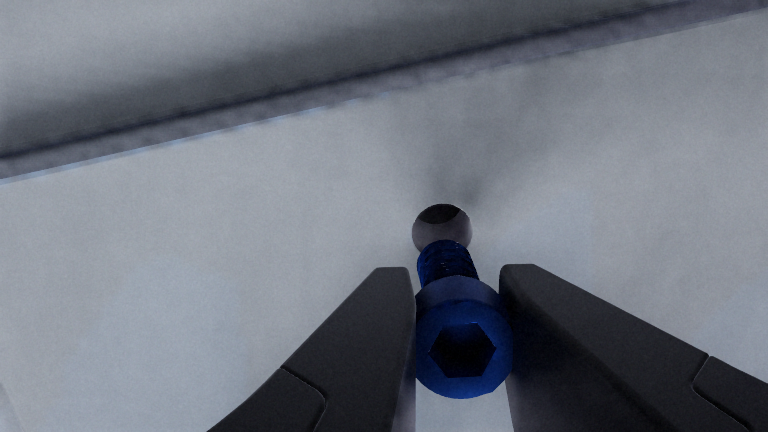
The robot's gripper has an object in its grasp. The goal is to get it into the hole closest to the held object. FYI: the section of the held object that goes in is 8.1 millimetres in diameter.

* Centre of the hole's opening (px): (442, 232)
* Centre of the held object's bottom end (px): (444, 264)
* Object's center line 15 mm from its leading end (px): (453, 305)
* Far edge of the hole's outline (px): (447, 259)
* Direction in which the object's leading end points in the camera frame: [-0.01, -0.29, 0.96]
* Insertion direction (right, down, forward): [-0.01, -0.38, 0.93]
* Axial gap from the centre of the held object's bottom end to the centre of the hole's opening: 7.8 mm
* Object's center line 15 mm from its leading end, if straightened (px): (453, 314)
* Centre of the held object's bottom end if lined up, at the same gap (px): (446, 253)
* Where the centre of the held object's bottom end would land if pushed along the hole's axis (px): (440, 242)
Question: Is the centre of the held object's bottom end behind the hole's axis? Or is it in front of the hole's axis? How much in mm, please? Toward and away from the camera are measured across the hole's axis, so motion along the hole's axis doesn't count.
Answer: 1.6 mm behind
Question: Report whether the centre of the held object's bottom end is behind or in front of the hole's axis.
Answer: Behind
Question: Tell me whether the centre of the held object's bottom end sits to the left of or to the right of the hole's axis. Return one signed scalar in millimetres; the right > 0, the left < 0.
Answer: -0.5
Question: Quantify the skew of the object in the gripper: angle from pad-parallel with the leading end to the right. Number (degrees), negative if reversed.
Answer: 2
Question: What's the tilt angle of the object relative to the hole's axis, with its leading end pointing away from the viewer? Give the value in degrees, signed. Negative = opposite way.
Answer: 5
